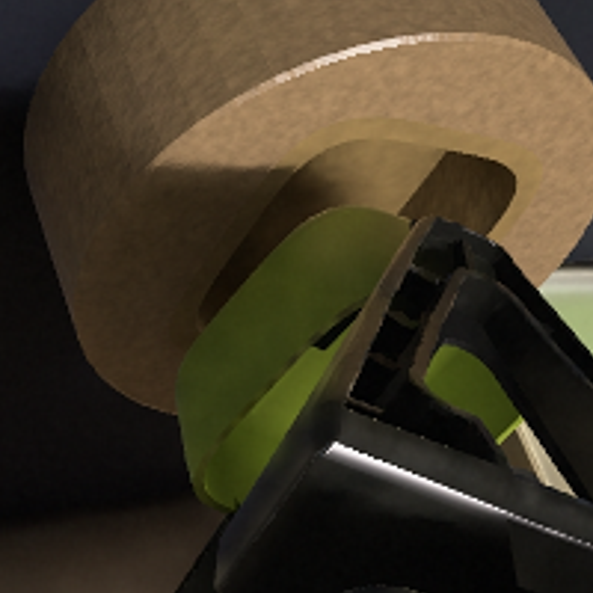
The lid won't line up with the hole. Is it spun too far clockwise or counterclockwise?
It's spun 10° too far clockwise.
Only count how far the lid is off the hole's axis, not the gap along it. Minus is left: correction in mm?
7 mm
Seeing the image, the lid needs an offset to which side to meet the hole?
The right
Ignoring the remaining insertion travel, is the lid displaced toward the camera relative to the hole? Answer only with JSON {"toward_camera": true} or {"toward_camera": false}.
{"toward_camera": true}
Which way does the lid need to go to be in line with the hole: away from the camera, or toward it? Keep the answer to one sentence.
It needs to go away from the camera.
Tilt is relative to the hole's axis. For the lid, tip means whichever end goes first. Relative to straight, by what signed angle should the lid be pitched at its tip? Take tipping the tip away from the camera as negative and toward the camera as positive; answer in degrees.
+10°
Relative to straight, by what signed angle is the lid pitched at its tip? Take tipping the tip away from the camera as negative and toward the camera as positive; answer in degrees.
-10°
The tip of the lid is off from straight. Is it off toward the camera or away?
away
